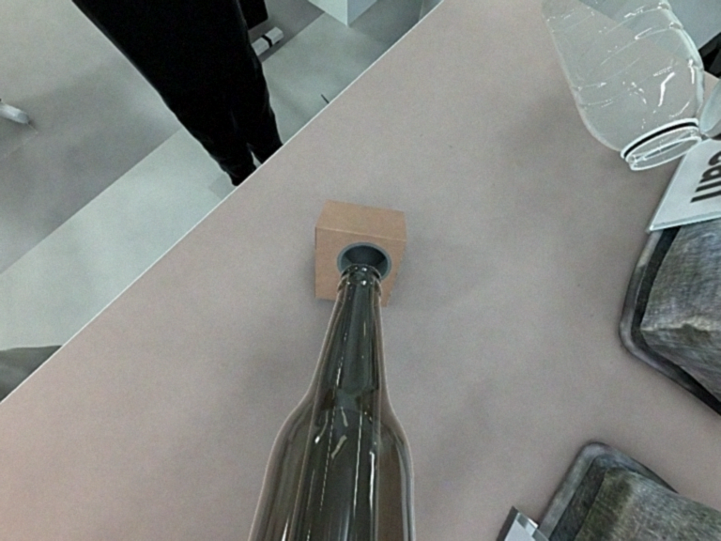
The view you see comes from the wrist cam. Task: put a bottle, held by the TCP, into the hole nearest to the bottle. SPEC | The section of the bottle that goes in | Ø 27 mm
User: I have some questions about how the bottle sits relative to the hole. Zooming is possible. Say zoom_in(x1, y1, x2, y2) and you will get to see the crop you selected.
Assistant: zoom_in(250, 220, 490, 460)
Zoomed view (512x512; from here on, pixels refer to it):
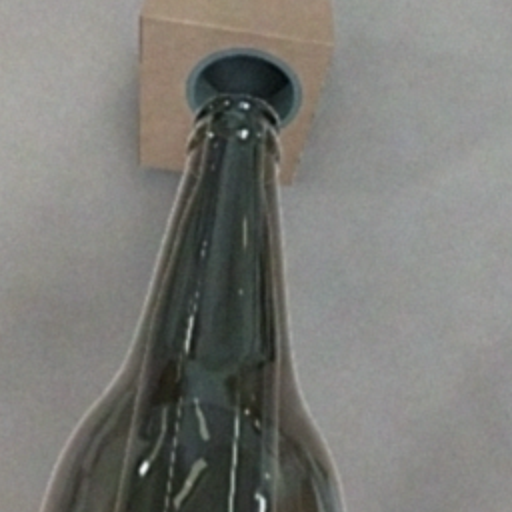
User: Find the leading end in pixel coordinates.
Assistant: [237, 121]
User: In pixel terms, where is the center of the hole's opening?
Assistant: [243, 96]
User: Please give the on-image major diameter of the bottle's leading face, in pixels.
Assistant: 85
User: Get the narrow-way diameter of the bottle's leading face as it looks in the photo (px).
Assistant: 58
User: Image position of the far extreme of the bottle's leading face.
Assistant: [234, 148]
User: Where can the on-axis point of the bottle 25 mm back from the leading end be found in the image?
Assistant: [229, 191]
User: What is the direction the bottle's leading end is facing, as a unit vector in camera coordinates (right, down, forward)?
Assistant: [0.08, -0.72, 0.69]
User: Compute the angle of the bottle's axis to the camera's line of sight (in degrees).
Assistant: 48
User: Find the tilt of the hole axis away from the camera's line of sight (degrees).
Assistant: 40
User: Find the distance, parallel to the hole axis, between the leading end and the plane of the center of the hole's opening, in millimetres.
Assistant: 4.4 mm
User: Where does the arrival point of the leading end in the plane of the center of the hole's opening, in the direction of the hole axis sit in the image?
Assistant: [238, 112]
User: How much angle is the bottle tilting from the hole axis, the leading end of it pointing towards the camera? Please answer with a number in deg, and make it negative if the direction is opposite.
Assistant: 5
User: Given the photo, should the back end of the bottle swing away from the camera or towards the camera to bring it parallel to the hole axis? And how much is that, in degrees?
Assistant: 5 degrees towards
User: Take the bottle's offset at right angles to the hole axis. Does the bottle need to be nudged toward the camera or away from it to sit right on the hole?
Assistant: Toward it
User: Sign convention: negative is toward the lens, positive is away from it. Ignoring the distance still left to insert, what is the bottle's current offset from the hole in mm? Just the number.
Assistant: 6.5
